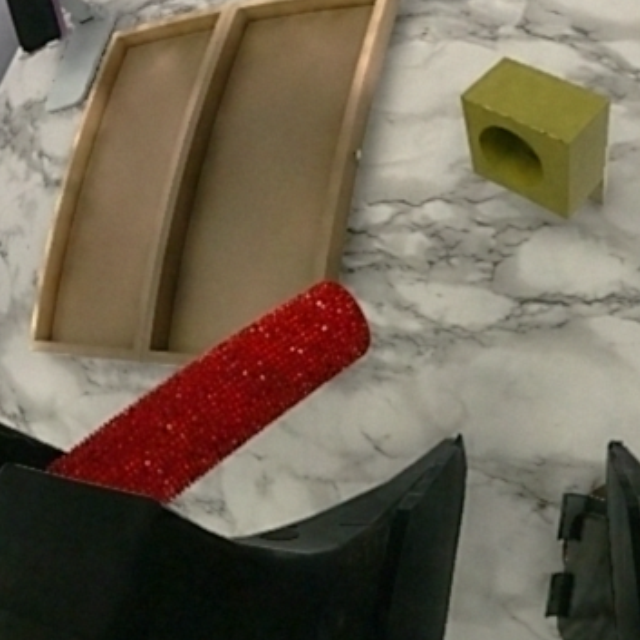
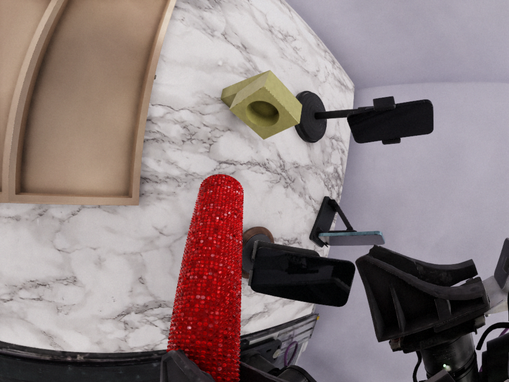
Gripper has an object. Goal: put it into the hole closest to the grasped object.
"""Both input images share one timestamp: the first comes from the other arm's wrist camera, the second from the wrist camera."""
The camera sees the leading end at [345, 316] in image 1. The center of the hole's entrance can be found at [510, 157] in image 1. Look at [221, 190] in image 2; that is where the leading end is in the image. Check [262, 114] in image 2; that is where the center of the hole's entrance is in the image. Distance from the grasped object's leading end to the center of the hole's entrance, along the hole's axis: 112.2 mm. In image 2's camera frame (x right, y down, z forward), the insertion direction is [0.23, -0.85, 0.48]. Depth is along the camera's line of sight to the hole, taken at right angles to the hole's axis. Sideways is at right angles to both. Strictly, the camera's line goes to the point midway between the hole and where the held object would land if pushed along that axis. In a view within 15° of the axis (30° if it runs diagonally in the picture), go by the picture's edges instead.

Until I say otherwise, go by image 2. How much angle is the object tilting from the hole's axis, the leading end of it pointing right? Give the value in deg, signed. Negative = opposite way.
-8
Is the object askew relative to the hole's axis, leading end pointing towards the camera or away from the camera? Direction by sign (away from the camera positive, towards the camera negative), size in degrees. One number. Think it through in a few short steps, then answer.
If it were straight, the object would be seen about 64° from end-on
It's seen about 42° from end-on
Its rear end leans 64 - 42 = 22° towards the camera, so its leading end points away from the camera
Final answer: +22
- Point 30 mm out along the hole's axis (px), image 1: [474, 196]
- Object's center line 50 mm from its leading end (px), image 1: [258, 374]
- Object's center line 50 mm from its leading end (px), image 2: [215, 235]
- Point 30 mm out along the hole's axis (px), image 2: [256, 131]
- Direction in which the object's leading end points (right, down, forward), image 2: [-0.01, -0.66, 0.75]
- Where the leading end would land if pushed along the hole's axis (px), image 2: [251, 108]
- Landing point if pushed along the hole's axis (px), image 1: [490, 154]
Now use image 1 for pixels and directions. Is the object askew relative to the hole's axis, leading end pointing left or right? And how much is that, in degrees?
Right, 16°
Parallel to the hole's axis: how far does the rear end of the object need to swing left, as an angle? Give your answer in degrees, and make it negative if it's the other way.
-16
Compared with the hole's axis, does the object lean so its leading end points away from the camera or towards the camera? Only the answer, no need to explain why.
Away
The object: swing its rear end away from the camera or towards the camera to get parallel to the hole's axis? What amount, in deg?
Away, 18°
